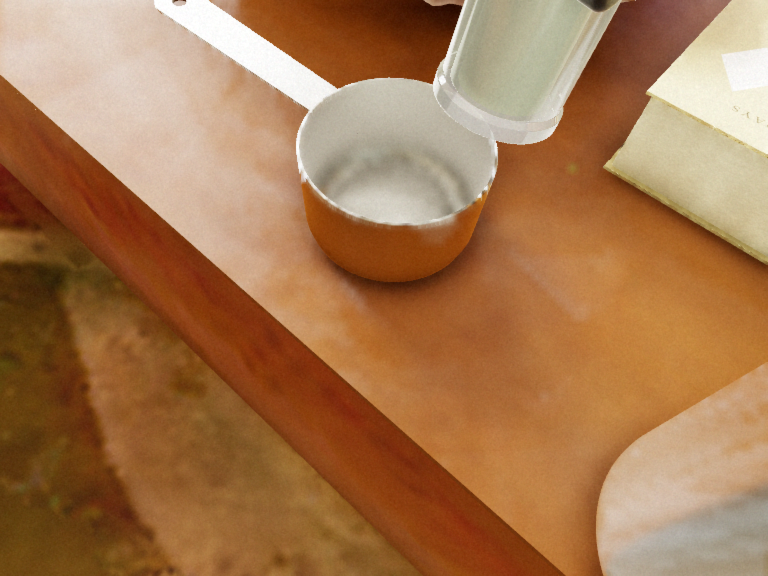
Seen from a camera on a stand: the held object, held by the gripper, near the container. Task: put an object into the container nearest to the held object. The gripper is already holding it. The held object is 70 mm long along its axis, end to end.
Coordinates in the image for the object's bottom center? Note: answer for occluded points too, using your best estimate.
(494, 102)
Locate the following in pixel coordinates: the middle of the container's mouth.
(398, 144)
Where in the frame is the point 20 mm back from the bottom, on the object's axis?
(528, 26)
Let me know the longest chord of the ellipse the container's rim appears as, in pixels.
195 px
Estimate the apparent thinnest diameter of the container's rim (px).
142 px
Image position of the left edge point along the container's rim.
(302, 126)
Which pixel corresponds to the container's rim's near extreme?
(378, 220)
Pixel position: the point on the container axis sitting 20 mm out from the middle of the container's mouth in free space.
(404, 82)
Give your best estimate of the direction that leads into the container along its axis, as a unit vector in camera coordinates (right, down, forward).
[-0.06, 0.51, 0.86]
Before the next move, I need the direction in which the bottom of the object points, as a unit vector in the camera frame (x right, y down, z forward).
[-0.22, 0.60, 0.77]
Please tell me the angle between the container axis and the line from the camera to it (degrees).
46°
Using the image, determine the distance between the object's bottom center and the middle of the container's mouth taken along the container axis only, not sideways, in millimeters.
12.6 mm
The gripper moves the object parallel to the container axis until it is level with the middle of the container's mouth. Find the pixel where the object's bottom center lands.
(484, 139)
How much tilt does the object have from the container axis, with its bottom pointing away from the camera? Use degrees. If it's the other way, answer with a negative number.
-9
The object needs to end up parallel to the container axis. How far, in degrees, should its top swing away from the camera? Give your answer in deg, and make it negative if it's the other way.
-9
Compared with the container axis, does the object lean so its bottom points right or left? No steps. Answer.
Left
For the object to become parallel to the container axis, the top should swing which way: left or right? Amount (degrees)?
Left, 8°
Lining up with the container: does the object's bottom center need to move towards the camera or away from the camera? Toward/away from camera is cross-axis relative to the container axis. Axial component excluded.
Towards
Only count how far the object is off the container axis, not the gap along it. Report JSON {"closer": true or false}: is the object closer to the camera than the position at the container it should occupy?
{"closer": false}
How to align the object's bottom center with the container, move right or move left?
Left
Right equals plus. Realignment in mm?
-22.7 mm
